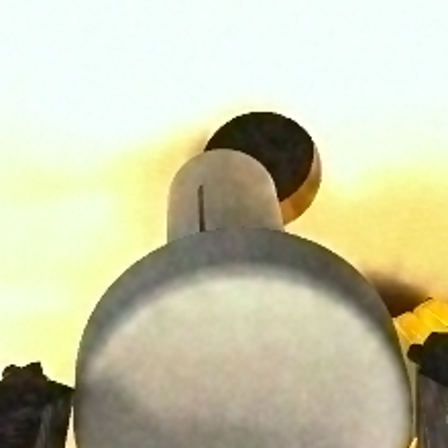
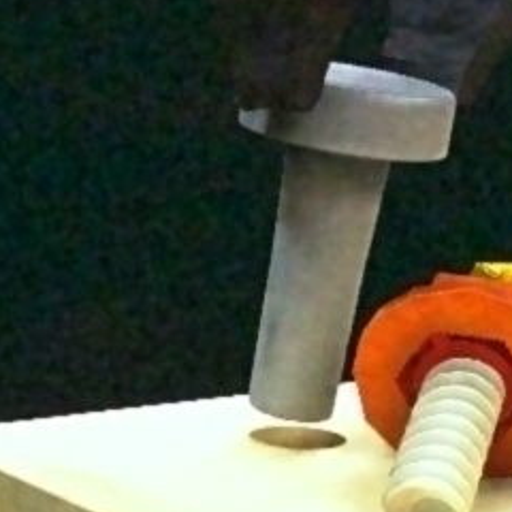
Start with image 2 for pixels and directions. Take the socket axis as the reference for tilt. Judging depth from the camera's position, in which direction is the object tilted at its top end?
Toward the camera's position
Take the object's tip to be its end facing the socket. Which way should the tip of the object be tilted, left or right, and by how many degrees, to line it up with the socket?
Right, 7 degrees
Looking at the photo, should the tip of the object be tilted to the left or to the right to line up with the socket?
To the right.
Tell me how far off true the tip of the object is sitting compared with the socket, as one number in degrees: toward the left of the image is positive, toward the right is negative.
7°
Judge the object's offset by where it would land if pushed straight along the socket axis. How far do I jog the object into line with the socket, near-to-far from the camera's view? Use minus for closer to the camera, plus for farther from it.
+5.6 mm
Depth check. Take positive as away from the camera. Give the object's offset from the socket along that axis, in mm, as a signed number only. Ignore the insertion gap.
-5.6
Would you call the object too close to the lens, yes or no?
Yes
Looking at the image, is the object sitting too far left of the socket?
Yes
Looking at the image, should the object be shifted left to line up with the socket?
No
